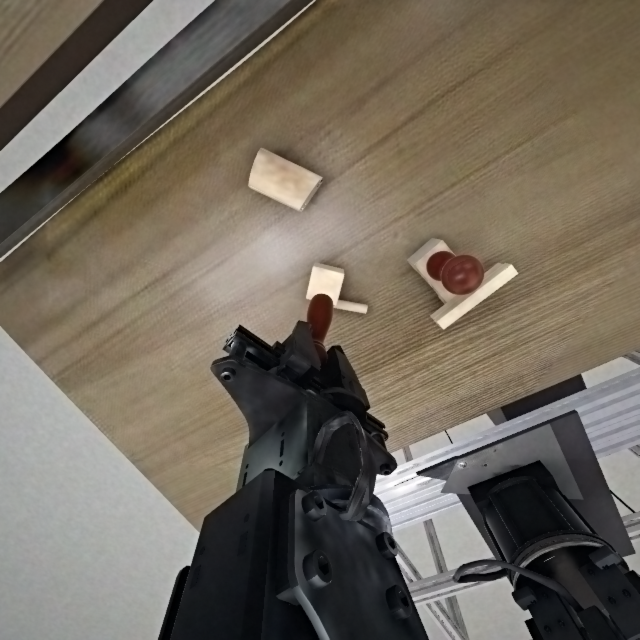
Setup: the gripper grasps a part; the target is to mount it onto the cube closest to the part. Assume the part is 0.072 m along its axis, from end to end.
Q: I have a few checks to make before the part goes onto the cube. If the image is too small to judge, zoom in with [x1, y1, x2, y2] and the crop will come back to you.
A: [260, 260, 380, 380]
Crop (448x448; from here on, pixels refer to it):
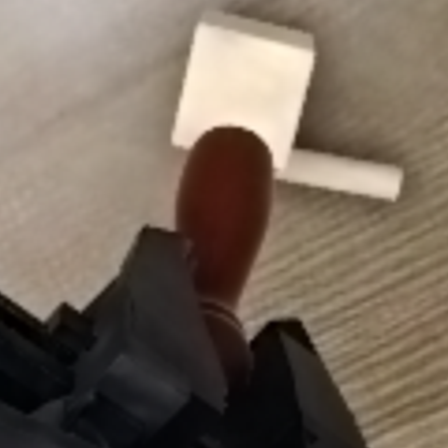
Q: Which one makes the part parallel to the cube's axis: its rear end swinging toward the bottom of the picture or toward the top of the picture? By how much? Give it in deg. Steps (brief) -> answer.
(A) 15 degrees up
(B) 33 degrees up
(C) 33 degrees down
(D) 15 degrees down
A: Leading end at (231, 159)
50 mm back along its center line: (205, 311)
If it were straight, that would be at (216, 242)
The difference has a component of 73.3 px toward the bottom of the picture
At about 5.58 px/mm, that's 73.3 / 5.58 = 13.1 mm
Its rear end leans asin(13.1 / 50) = 15° that way, so its leading end points toward the top of the picture
Final answer: A
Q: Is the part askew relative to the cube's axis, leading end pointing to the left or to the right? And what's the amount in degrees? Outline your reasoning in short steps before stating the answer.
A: Leading end at (231, 159)
50 mm back along its center line: (205, 311)
If it were straight, that would be at (216, 242)
The difference has a component of 12.3 px to the left
At about 5.99 px/mm, that's 12.3 / 5.99 = 2.1 mm
Its rear end leans asin(2.1 / 50) = 2° that way, so its leading end points to the right
Final answer: 2 degrees right
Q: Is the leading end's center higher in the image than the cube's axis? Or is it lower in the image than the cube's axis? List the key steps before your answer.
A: Leading end at (231, 159), cube at (242, 100)
Gap along the axis ≈ 37.1 mm
Pushed straight on, it lands at (239, 117)
Its miss has a component of 17.7 px toward the bottom of the picture
Scale that way ≈ 4.12 px/mm
Offset = 17.7 / 4.12 = 4.3 mm
Final answer: lower
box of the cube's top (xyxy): [169, 24, 316, 173]
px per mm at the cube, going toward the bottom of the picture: 4.1
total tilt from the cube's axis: 15 degrees
